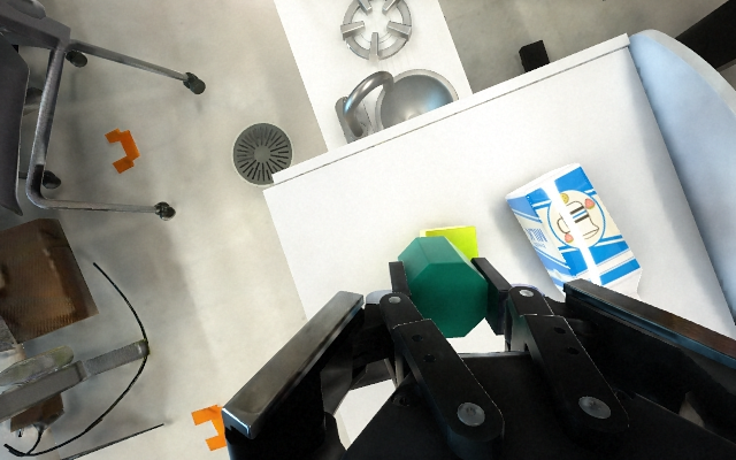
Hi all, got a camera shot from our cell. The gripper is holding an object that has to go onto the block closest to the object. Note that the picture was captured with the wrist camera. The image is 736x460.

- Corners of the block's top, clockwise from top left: (424, 230), (475, 225), (481, 275), (430, 279)
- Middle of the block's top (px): (452, 252)

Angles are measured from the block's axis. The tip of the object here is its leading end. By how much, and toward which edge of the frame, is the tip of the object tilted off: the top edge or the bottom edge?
15° toward the top edge

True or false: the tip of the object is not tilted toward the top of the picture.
False
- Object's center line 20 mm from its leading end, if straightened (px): (434, 273)
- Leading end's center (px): (430, 268)
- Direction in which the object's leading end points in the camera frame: [-0.01, -0.27, 0.96]

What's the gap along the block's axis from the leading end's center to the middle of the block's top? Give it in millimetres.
Can't tell exactly from nearly end-on: probably 4 to 25 mm. A look from the side would help.

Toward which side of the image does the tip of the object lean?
Left

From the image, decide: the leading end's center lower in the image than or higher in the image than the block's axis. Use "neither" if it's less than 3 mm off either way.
Lower
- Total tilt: 16°
